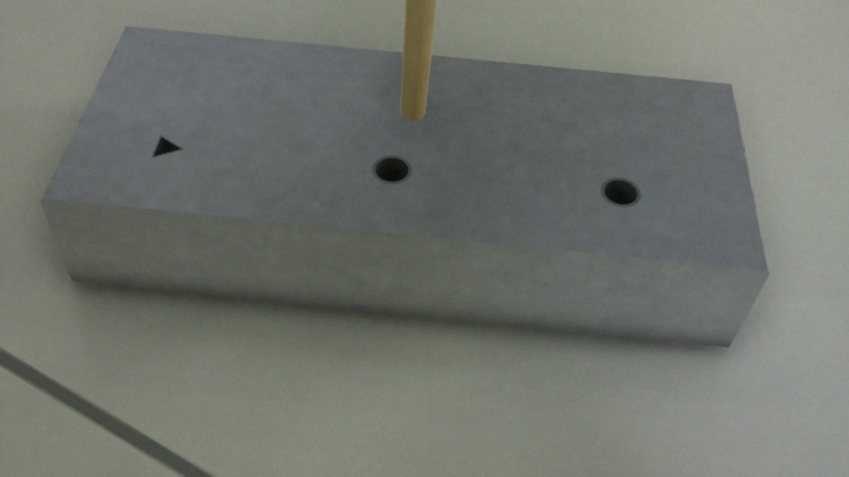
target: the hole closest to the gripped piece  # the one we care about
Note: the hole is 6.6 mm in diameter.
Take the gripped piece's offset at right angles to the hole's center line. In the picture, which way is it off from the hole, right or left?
right
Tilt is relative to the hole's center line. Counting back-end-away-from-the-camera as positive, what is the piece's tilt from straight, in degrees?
-12.0 degrees
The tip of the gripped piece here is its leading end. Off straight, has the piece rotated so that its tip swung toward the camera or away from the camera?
Away from the camera
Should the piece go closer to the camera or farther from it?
Closer
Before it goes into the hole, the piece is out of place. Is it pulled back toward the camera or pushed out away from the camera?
Pushed out
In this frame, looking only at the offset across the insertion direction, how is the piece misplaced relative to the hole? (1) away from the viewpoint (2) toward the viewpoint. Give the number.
1
